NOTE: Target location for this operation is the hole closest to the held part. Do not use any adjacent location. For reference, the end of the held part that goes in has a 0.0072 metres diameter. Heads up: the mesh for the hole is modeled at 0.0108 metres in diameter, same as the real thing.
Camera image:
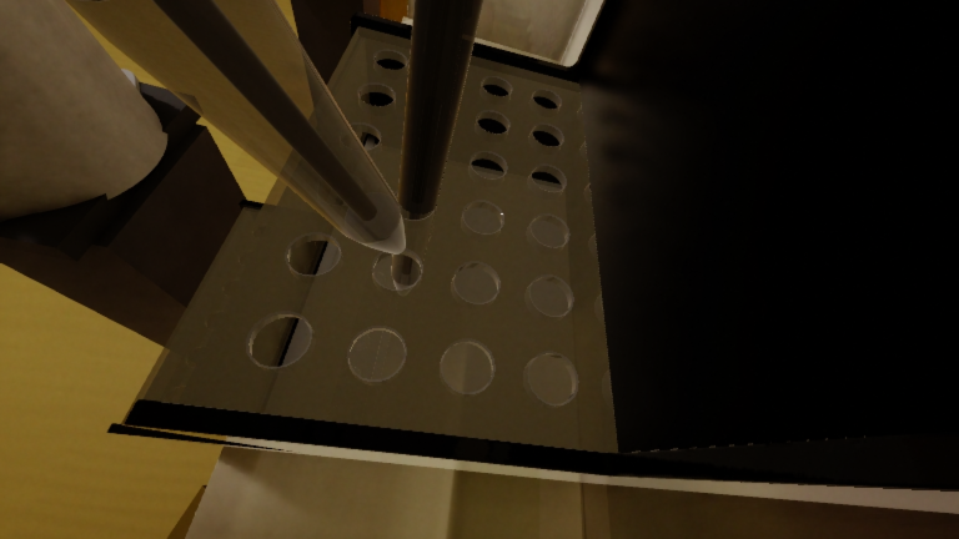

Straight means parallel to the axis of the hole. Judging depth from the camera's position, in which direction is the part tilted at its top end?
Toward the camera's position
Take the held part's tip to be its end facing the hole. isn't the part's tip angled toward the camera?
no
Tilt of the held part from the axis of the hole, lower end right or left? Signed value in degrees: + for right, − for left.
17
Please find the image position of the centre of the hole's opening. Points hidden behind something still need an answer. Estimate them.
[397, 268]
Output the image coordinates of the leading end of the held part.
[398, 247]
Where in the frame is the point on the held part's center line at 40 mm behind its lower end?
[281, 113]
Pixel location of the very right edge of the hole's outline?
[421, 269]
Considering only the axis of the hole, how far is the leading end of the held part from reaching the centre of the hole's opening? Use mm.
10 mm
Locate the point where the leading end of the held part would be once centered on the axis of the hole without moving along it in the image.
[398, 245]
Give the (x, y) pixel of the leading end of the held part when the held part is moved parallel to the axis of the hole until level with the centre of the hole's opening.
[397, 269]
